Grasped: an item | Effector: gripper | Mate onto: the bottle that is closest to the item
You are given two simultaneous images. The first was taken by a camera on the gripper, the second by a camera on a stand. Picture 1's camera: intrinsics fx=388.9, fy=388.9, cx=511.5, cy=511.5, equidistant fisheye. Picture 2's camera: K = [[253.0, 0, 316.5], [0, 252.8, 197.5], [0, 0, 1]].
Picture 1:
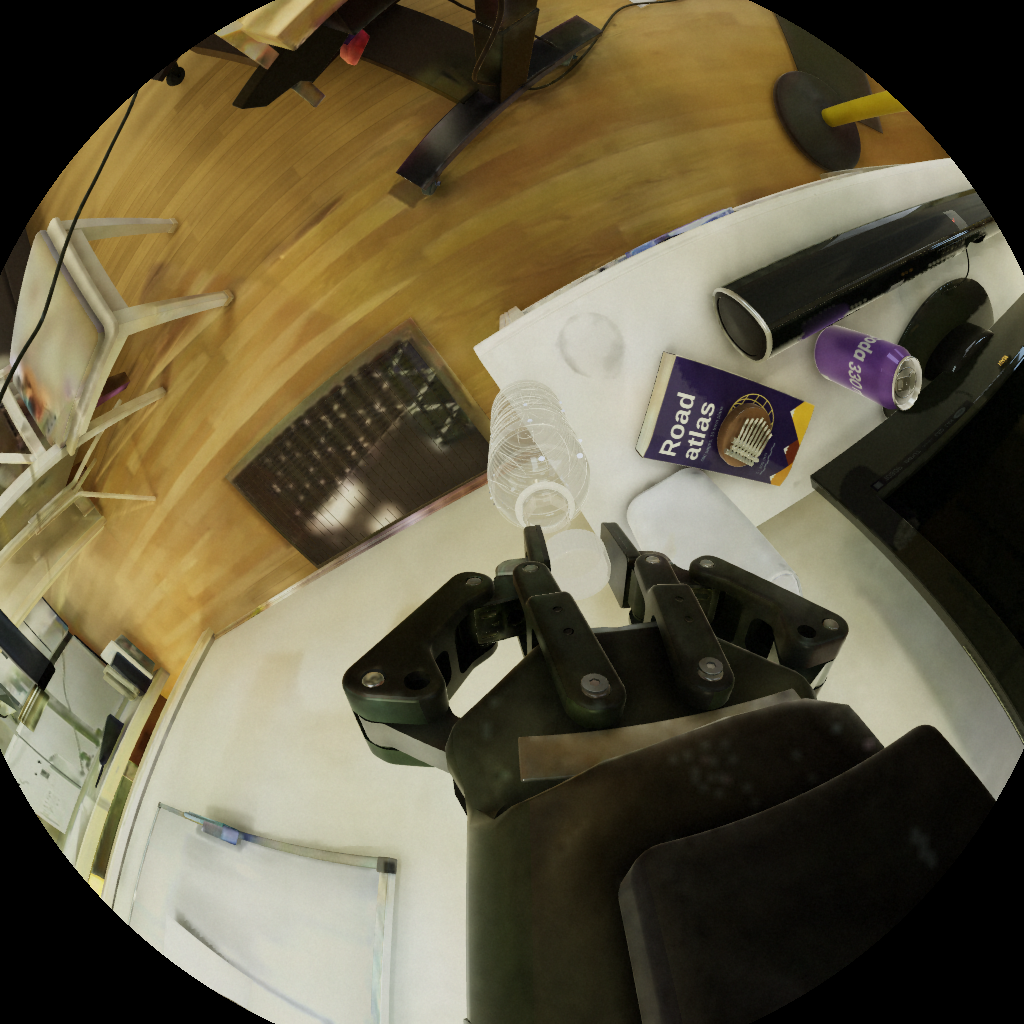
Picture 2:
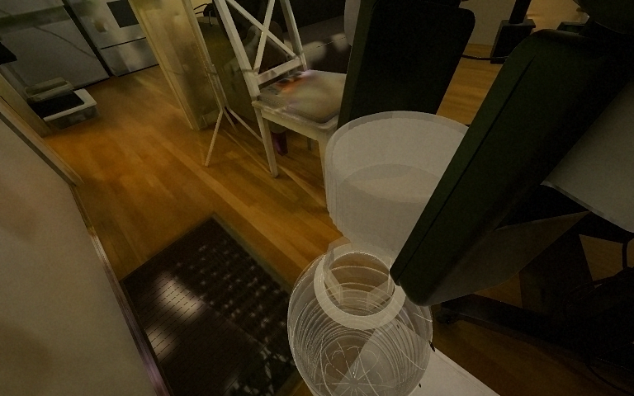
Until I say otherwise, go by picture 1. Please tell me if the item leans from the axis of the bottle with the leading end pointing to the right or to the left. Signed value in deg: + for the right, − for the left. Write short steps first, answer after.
Leading end at [572, 556]
10 mm back along its center line: [576, 571]
If it were straight, that would be at [576, 571]
The difference has a component of 0.1 px to the right
At about 2.42 px/mm, that's 0.1 / 2.42 = 0.0 mm
Its back end leans asin(0.0 / 10) = 0° that way
So: 0
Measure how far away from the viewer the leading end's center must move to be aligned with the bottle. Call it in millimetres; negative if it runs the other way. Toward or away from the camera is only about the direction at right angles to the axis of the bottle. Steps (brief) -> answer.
Picture 1: leading end at [572, 556], bottle at [547, 522]
Picture 2: leading end at [395, 200], bottle at [359, 260]
Let g be the gap along the axis, d the offset away from picture 1's camera, and s the offset to the right in picture 1
s ≈ 8.1 mm
In picture 1 it looks 16.4 mm out along the axis: 0.57 g + 0.82 d - 0.03 s = 16.4
In picture 2 it looks 13.1 mm out along the axis: 0.53 g - 0.53 d - 0.66 s = 13.1
Solving: g = 32.5 mm, d = -2.3 mm
So: 2.3
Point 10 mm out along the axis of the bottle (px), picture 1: [549, 533]
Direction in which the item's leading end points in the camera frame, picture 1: [-0.03, -0.53, 0.85]
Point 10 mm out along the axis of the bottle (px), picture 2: [360, 242]
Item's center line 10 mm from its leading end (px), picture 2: [402, 161]
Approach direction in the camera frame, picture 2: [0.09, 0.72, 0.69]
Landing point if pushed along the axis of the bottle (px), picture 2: [382, 277]
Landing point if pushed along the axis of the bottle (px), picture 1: [562, 515]
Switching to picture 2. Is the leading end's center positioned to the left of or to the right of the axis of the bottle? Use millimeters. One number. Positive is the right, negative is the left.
7.2
